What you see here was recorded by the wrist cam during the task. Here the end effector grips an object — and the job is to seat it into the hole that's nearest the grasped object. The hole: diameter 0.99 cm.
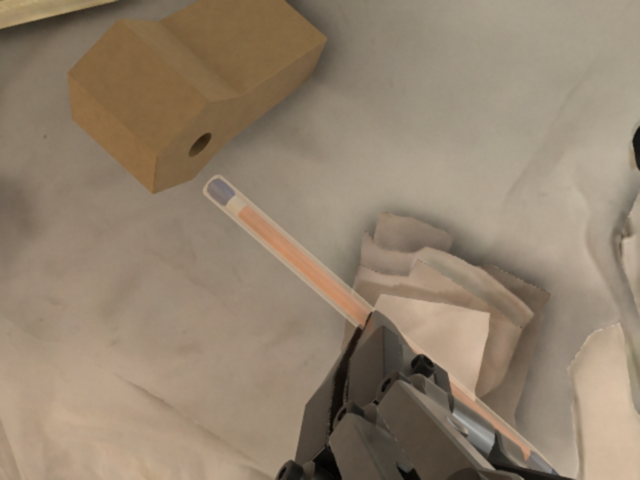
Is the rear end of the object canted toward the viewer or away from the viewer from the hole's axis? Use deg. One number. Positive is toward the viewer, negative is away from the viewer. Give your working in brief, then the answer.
If it were straight, the object would be seen about 74° from end-on
It's seen about 75° from end-on
Its rear end leans 75 - 74 = 1° away from the viewer, so its leading end points toward the viewer
So: -1

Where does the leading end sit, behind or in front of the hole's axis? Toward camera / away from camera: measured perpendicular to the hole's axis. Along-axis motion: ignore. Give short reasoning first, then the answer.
Leading end at (210, 183), hole at (200, 144)
Gap along the axis ≈ 11.1 mm
Pushed straight in, it lands at (184, 159)
Its miss has a component of 1.8 px toward the viewer
Scale that way ≈ 1.11 px/mm
Offset = 1.8 / 1.11 = 1.6 mm
So: in front

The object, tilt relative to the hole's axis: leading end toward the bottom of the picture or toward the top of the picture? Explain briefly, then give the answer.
Leading end at (210, 183)
50 mm back along its center line: (333, 290)
If it were straight, that would be at (330, 293)
The difference has a component of 4.7 px toward the top of the picture
At about 3.33 px/mm, that's 4.7 / 3.33 = 1.4 mm
Its rear end leans asin(1.4 / 50) = 2° that way, so its leading end points toward the bottom of the picture
So: down

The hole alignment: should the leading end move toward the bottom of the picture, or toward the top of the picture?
up
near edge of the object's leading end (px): (207, 180)
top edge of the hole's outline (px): (211, 133)
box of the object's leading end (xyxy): [201, 173, 219, 192]
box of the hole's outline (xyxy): [188, 132, 211, 157]
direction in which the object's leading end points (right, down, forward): [-0.76, -0.65, 0.06]
